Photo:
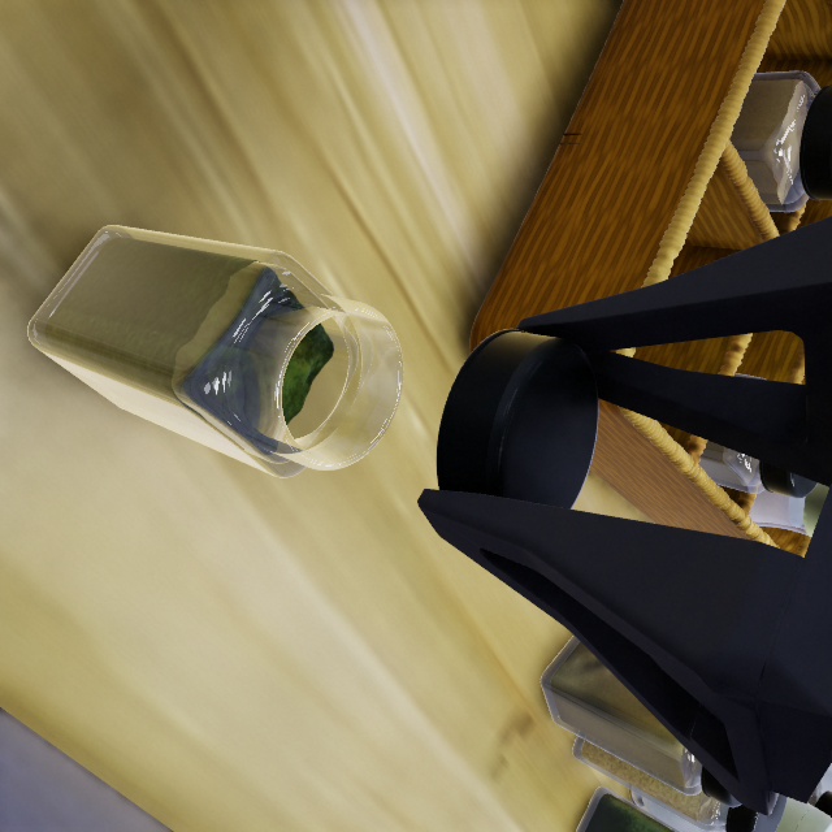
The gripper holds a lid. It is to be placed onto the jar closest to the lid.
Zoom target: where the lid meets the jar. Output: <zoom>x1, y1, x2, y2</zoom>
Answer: <zoom>200, 240, 630, 670</zoom>
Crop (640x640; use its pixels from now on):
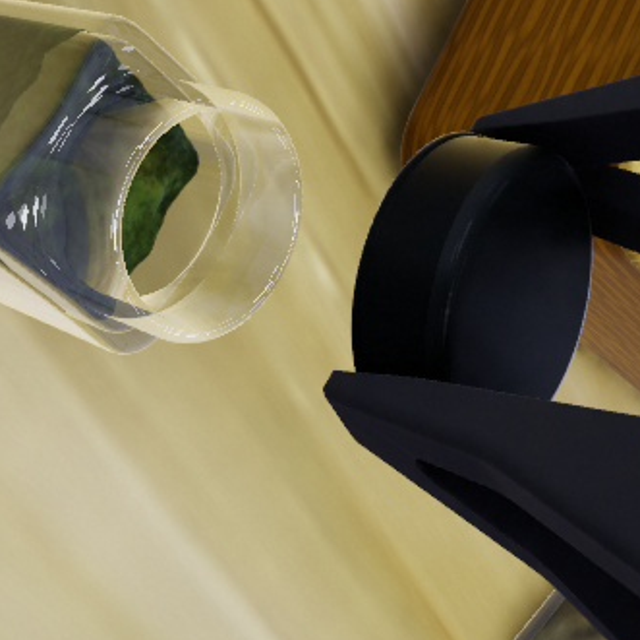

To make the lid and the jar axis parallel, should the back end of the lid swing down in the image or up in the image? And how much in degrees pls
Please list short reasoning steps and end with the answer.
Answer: Leading end at [440, 285]
10 mm back along its center line: [502, 299]
If it were straight, that would be at [496, 301]
The difference has a component of 3.6 px up in the image
At about 7.34 px/mm, that's 3.6 / 7.34 = 0.5 mm
Its back end leans asin(0.5 / 10) = 3° that way, so its leading end points down in the image
Answer: Down, 3°

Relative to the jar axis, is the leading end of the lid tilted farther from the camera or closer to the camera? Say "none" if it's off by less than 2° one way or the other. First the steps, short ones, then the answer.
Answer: If it were straight, the lid would be seen about 52° from end-on
It's seen about 60° from end-on
Its back end leans 60 - 52 = 8° farther from the camera, so its leading end points closer to the camera
Answer: Closer

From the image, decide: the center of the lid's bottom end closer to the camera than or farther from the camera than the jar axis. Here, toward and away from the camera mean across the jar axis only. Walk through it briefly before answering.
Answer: Leading end at [440, 285], jar at [215, 218]
Gap along the axis ≈ 28.5 mm
Pushed straight on, it lands at [301, 244]
Its miss has a component of 89.8 px farther from the camera
Scale that way ≈ 4.76 px/mm
Offset = 89.8 / 4.76 = 18.9 mm
Answer: Farther
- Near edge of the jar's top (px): [115, 189]
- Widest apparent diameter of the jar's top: 259 px
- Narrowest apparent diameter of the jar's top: 191 px
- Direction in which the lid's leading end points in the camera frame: [-0.79, -0.18, 0.58]
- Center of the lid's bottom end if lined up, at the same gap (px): [356, 259]
